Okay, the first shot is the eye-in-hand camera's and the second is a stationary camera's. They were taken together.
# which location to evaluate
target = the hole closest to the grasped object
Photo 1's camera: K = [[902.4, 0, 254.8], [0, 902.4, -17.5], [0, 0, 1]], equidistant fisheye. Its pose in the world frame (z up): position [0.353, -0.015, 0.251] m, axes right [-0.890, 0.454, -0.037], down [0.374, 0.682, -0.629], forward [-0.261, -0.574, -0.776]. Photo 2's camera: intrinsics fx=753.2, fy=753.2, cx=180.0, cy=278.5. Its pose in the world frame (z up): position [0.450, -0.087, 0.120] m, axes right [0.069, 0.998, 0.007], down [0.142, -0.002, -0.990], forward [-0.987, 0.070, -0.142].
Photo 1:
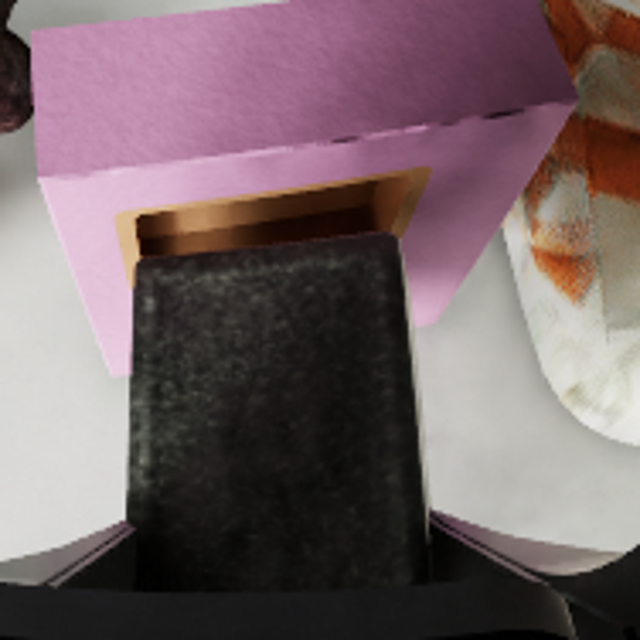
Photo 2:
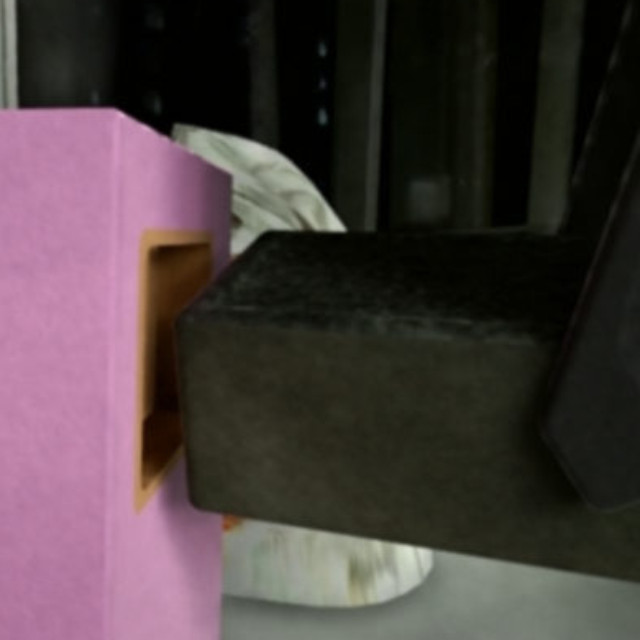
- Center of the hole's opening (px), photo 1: (271, 235)
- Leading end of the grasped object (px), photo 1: (278, 273)
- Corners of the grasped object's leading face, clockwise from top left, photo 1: (132, 254), (396, 225), (409, 286), (182, 310)
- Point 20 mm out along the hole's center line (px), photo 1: (292, 332)
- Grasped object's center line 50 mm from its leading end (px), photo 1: (288, 537)
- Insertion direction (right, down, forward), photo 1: [-0.18, -0.76, 0.62]
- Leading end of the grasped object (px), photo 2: (226, 352)
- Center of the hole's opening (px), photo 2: (182, 346)
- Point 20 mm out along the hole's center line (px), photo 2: (299, 353)
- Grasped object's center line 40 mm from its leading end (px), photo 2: (480, 373)
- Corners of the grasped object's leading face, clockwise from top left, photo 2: (166, 314), (260, 228), (267, 378), (183, 513)
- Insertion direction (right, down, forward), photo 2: [-0.98, -0.04, 0.21]
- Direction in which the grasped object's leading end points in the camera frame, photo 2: [-0.93, -0.04, 0.37]
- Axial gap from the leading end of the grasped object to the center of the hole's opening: 8 mm
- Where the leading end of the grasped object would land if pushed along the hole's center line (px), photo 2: (182, 350)
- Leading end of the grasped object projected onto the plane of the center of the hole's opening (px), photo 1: (270, 237)
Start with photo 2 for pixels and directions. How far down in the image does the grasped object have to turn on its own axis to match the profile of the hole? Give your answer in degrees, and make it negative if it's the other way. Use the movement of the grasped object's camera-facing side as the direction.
-15
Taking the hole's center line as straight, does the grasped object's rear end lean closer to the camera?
Yes
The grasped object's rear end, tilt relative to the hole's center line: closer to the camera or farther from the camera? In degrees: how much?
Closer, 9 deg
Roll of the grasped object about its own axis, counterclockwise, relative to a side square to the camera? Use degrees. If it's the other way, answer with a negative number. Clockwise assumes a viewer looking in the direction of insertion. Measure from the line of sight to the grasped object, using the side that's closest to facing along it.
25
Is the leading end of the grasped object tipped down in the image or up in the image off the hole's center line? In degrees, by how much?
Up, 1 deg
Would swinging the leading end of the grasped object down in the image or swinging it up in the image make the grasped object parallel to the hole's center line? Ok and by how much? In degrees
Down, 1 deg
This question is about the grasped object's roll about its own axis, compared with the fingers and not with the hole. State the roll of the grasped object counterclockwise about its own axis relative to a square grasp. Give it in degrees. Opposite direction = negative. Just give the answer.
11
